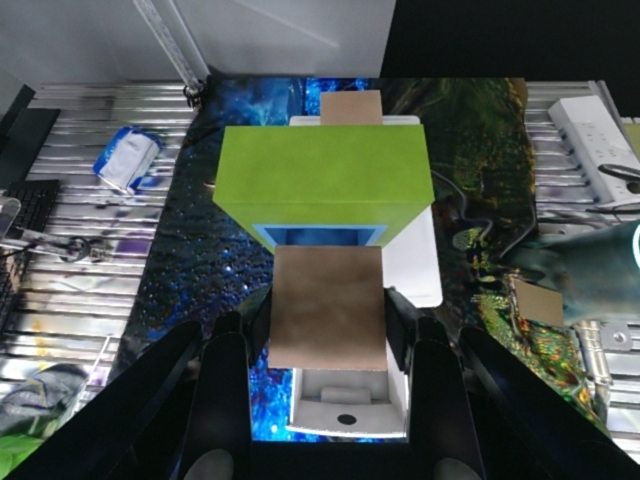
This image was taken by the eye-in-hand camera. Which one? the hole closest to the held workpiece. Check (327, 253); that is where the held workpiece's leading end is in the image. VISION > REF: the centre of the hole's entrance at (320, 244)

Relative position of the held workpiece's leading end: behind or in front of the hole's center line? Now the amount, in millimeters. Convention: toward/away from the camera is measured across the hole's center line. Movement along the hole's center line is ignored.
Can't tell exactly from this view: somewhere between 1.0 mm behind and 12.0 mm behind. I'd look again from closer, or from another side.

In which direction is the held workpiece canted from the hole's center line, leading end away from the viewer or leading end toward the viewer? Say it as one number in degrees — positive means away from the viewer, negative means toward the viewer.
-5

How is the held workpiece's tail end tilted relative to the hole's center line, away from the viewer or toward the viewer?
away

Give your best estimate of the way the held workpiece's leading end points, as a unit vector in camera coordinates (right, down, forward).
[0.01, -0.98, 0.21]

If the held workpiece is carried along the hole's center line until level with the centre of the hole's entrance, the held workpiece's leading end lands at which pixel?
(327, 245)
